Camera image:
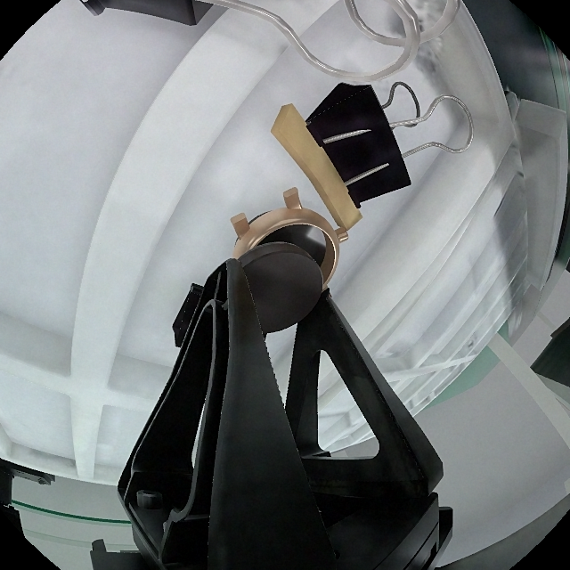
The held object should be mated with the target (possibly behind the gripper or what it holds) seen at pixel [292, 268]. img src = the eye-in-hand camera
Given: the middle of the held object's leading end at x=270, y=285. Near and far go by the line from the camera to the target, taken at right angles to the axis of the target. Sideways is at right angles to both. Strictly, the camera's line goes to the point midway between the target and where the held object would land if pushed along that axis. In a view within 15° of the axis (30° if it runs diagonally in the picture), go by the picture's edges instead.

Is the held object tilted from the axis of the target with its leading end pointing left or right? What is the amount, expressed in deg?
Left, 0.2°
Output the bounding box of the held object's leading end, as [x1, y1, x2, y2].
[222, 241, 314, 320]
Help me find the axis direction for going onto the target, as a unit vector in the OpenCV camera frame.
[-0.35, -0.58, 0.74]
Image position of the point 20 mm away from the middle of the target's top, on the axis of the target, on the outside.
x=317, y=304
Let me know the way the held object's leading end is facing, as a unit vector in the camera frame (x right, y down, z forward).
[-0.35, -0.58, 0.74]
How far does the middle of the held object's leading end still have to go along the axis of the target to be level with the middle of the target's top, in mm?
2.0 mm
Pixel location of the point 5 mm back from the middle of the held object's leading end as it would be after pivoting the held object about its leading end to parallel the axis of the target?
x=275, y=293
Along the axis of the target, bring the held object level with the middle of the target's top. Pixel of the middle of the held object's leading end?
x=268, y=282
